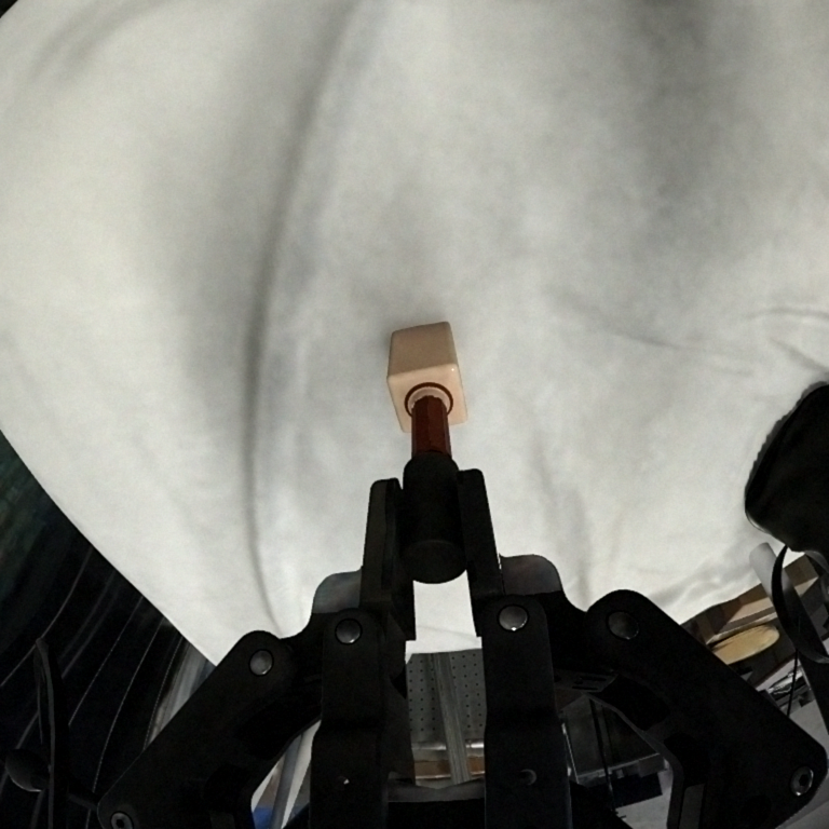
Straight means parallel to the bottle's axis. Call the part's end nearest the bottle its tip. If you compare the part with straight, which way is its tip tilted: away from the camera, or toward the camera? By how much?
Away from the camera, 5 degrees
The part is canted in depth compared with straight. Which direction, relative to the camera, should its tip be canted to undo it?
Toward the camera
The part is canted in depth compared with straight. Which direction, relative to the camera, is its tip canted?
Away from the camera
